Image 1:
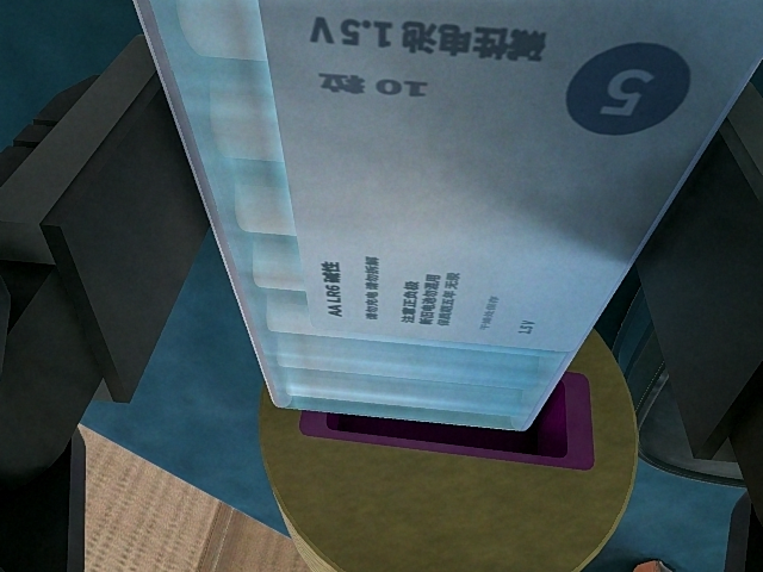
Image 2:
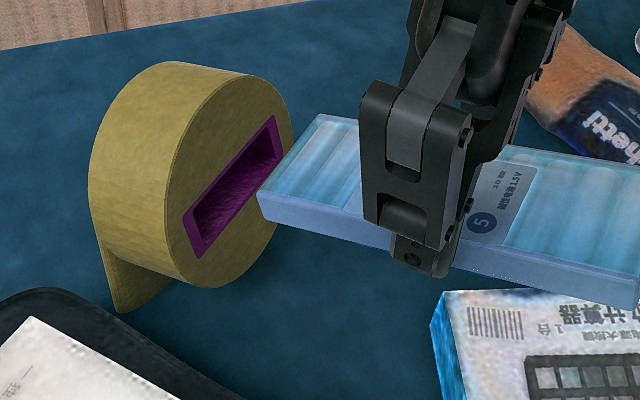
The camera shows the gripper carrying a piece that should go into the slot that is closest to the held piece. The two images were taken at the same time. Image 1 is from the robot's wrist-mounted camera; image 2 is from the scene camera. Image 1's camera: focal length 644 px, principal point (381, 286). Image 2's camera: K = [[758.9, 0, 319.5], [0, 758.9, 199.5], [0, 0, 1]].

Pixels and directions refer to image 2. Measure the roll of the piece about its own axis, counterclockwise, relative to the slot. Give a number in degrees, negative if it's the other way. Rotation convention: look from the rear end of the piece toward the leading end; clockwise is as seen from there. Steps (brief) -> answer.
Across its leading end, its midline runs from (258, 207) to (321, 125)
Matched to the slot, that would run from (257, 206) to (321, 126)
So it's rolled about 1° counterclockwise
So: 1
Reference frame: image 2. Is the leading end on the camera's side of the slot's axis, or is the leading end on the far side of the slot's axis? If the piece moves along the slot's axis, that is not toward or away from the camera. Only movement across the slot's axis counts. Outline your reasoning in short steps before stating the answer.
Image 2: leading end at (291, 164), slot at (237, 184)
Image 1: leading end at (402, 387), slot at (447, 403)
Let g be the gap along the axis, d the offset away from image 2's camera, and s the offset downward in image 2
s ≈ -13.9 mm
In image 2 it looks 19.7 mm out along the axis: 0.84 g + 0.54 d + 0.01 s = 19.7
In image 1 it looks -10.3 mm across the axis (right is positive): -0.79 d + 0.61 s = -10.3
Solving: g = 22.1 mm, d = 2.3 mm
So: Far side
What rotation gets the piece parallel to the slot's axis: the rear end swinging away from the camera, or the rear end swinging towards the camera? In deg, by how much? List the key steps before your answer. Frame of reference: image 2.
Leading end at (291, 164)
50 mm back along its center line: (397, 185)
If it were straight, that would be at (398, 191)
The difference has a component of 2.0 px towards the camera
At about 0.92 px/mm, that's 2.0 / 0.92 = 2.2 mm
Its rear end leans asin(2.2 / 50) = 3° that way, so its leading end points away from the camera
So: 3° away
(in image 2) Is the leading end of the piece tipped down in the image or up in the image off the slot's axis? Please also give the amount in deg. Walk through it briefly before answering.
Leading end at (291, 164)
50 mm back along its center line: (397, 185)
If it were straight, that would be at (398, 191)
The difference has a component of 5.1 px up in the image
At about 2.54 px/mm, that's 5.1 / 2.54 = 2.0 mm
Its rear end leans asin(2.0 / 50) = 2° that way, so its leading end points down in the image
So: 2° down
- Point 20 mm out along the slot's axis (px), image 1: (457, 366)
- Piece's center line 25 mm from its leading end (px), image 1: (408, 336)
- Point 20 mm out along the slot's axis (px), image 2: (275, 194)
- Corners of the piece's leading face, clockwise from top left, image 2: (317, 112), (324, 138), (263, 220), (252, 193)
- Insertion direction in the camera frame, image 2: [-0.86, -0.23, 0.45]
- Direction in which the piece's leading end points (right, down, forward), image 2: [-0.85, -0.19, 0.49]
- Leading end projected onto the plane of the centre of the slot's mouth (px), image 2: (247, 153)
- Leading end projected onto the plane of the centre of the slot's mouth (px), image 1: (397, 426)
